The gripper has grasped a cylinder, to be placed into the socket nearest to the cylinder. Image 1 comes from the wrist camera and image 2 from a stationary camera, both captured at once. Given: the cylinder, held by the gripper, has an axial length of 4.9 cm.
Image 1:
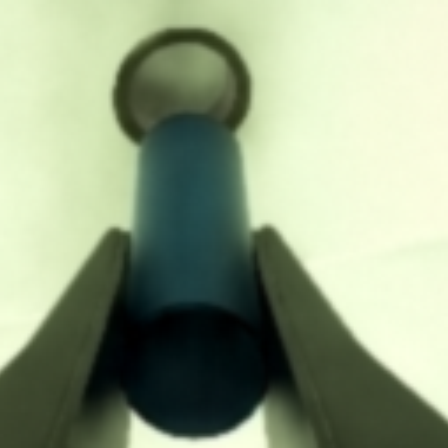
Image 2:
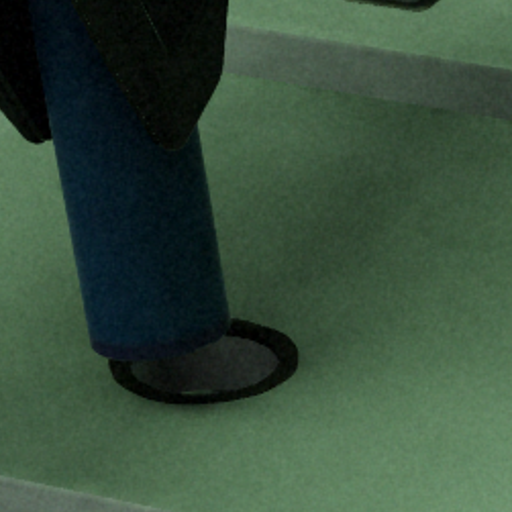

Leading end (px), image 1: (190, 161)
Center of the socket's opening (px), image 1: (183, 94)
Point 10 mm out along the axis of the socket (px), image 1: (193, 123)
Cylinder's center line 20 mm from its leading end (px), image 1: (191, 230)
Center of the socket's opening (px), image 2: (204, 360)
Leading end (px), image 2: (161, 337)
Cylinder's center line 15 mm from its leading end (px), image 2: (139, 211)
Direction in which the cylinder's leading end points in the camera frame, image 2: [0.13, 0.91, 0.40]
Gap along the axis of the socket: 6 mm
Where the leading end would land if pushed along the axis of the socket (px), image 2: (164, 387)
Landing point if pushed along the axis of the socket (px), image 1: (183, 141)

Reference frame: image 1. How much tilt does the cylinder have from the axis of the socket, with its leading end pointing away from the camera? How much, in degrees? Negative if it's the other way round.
4

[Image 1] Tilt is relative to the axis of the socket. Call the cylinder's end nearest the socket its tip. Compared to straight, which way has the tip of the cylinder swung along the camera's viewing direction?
Away from the camera

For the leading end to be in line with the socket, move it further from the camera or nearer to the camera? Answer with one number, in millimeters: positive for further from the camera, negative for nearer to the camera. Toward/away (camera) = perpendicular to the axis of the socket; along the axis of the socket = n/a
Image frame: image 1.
-7

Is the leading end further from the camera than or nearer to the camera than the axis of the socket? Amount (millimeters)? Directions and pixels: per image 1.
7 mm further

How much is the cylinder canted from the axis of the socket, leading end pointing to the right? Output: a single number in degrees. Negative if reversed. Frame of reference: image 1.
8

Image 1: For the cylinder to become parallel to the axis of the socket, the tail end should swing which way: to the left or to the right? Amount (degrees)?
8° right
